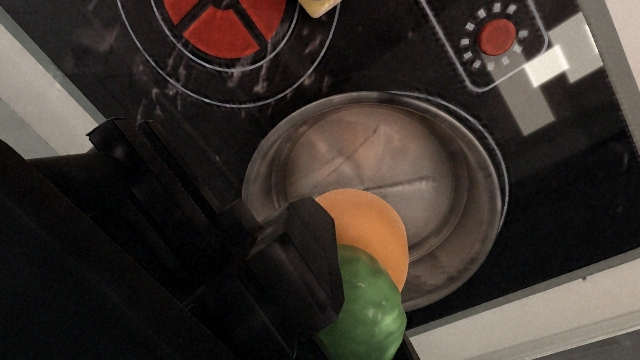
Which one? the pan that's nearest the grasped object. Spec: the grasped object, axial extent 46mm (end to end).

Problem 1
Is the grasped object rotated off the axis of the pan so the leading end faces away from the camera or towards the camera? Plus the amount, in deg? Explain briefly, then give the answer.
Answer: If it were straight, the grasped object would be seen about 35° from end-on
It's seen about 28° from end-on
Its rear end leans 35 - 28 = 7° towards the camera, so its leading end points away from the camera
Answer: 7 degrees away

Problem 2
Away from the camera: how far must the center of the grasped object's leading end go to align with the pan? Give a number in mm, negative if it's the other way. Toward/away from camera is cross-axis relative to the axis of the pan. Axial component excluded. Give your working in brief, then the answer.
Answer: Leading end at (350, 238), pan at (365, 222)
Gap along the axis ≈ 12.1 mm
Pushed straight in, it lands at (352, 220)
Its miss has a component of 1.0 px towards the camera
Scale that way ≈ 2.23 px/mm
Offset = 1.0 / 2.23 = 0.4 mm
Answer: 0.4

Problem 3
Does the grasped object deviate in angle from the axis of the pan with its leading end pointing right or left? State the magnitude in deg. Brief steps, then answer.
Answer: Leading end at (350, 238)
30 mm back along its center line: (338, 293)
If it were straight, that would be at (344, 306)
The difference has a component of 6.6 px left
At about 3.88 px/mm, that's 6.6 / 3.88 = 1.7 mm
Its rear end leans asin(1.7 / 30) = 3° that way, so its leading end points right
Answer: 3 degrees right
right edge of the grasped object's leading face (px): (406, 245)
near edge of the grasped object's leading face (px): (353, 187)
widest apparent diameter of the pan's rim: 239 px
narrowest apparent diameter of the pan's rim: 205 px
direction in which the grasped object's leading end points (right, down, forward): [0.20, -0.29, 0.94]
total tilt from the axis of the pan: 8 degrees
